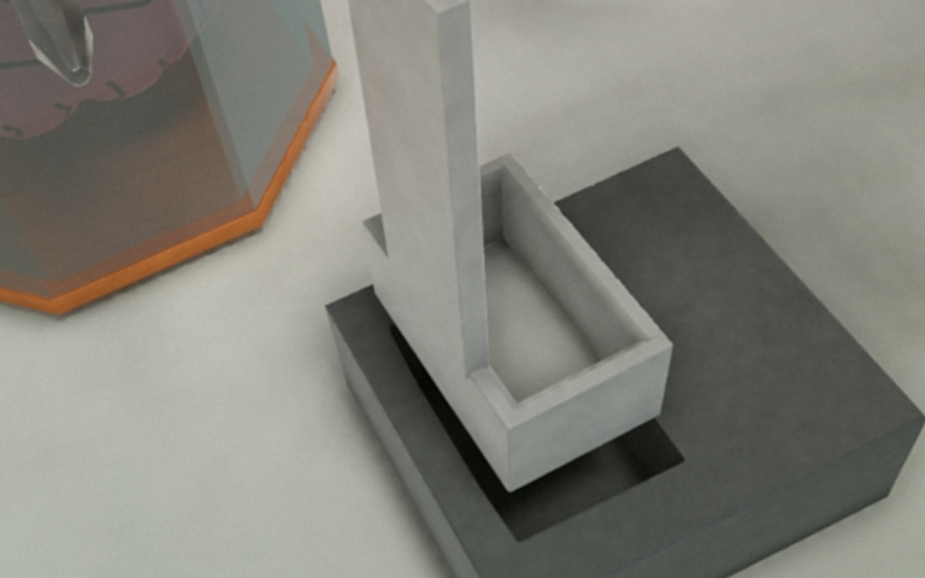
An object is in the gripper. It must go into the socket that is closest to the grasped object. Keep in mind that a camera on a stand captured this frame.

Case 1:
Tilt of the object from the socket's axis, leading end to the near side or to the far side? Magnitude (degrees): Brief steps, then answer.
If it were straight, the object would be seen about 35° from end-on
It's seen about 34° from end-on
Its back end leans 35 - 34 = 1° to the near side, so its leading end points to the far side
Answer: 1° to the far side

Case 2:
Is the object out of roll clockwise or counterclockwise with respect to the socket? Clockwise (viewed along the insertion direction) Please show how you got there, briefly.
Across its leading end, its midline runs from (437, 386) to (581, 314)
Matched to the socket, that would run from (435, 384) to (583, 317)
So it's rolled about 2° counterclockwise
Answer: counterclockwise

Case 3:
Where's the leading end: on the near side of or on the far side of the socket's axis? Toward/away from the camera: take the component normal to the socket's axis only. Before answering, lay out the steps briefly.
Leading end at (510, 350), socket at (526, 390)
Gap along the axis ≈ 6.7 mm
Pushed straight in, it lands at (512, 376)
Its miss has a component of 14.4 px to the far side
Scale that way ≈ 5.88 px/mm
Offset = 14.4 / 5.88 = 2.4 mm
Answer: far side

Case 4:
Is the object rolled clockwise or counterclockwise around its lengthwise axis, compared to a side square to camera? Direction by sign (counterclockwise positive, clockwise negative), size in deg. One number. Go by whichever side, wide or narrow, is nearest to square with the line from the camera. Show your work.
Across its leading end, its midline runs from (437, 386) to (581, 314)
Square to the camera, that would run from (427, 352) to (595, 348)
So it's rolled about 30° counterclockwise
Answer: +30

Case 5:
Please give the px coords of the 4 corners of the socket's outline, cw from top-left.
(384, 328), (536, 258), (686, 460), (514, 545)

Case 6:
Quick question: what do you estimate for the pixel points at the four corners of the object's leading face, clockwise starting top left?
(374, 292), (511, 227), (661, 414), (509, 493)

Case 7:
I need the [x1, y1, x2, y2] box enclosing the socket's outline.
[384, 258, 686, 545]

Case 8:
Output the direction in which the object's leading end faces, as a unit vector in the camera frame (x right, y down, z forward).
[0.12, 0.54, 0.83]

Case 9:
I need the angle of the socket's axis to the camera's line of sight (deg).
33
